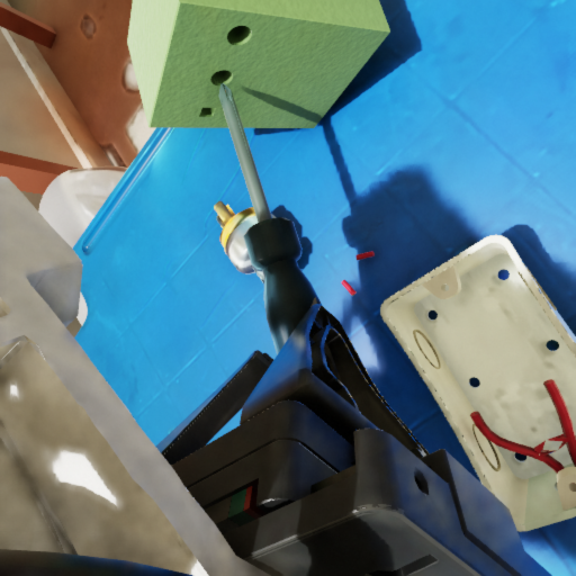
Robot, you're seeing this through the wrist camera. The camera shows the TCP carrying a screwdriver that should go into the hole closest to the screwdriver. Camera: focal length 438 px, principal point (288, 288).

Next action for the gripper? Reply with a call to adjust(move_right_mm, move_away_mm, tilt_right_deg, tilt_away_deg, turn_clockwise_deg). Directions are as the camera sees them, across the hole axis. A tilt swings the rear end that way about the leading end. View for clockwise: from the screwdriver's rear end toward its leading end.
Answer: adjust(0.5, -0.2, -1, 0, 0)
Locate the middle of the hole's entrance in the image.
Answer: (221, 78)
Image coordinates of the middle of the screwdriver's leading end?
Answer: (222, 84)
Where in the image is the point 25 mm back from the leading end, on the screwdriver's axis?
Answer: (238, 133)
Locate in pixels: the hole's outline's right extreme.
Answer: (232, 75)
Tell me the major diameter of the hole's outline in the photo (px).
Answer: 23
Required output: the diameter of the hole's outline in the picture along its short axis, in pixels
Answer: 15
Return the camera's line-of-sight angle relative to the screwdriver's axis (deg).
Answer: 54
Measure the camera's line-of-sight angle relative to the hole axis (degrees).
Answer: 54
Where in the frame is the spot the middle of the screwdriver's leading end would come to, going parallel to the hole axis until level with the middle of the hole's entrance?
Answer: (220, 78)
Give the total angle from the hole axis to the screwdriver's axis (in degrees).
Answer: 1
